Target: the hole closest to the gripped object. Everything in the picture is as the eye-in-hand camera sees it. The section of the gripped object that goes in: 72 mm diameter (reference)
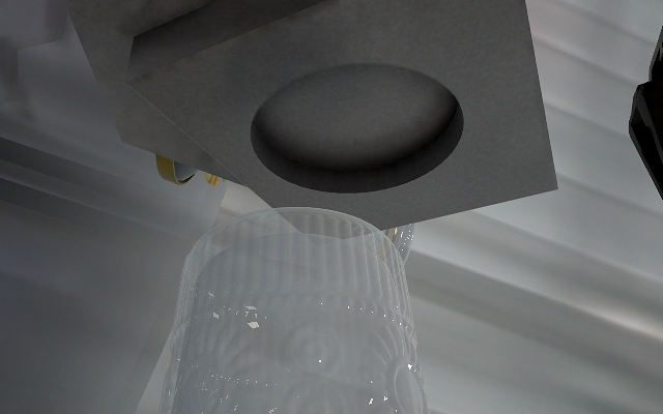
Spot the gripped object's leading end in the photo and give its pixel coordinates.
(294, 260)
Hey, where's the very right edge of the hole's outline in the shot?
(461, 135)
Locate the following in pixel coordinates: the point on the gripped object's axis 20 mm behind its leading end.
(295, 315)
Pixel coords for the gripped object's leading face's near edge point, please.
(286, 202)
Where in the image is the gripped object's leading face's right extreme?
(393, 255)
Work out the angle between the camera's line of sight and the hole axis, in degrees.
53
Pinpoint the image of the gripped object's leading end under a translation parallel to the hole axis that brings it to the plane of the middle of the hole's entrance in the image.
(294, 167)
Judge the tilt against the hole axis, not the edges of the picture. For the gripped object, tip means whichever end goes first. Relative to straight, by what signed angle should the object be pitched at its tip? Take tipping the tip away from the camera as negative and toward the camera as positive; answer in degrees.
+6°
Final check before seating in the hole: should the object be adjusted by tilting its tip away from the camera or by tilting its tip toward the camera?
It should be adjusted by tilting its tip 6° toward the camera.
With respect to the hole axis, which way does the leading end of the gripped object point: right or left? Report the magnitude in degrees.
0°
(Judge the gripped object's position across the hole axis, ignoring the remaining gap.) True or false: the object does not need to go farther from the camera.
True
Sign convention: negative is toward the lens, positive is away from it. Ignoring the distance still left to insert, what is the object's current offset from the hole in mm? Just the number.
15.8
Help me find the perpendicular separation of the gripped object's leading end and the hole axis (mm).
27.6
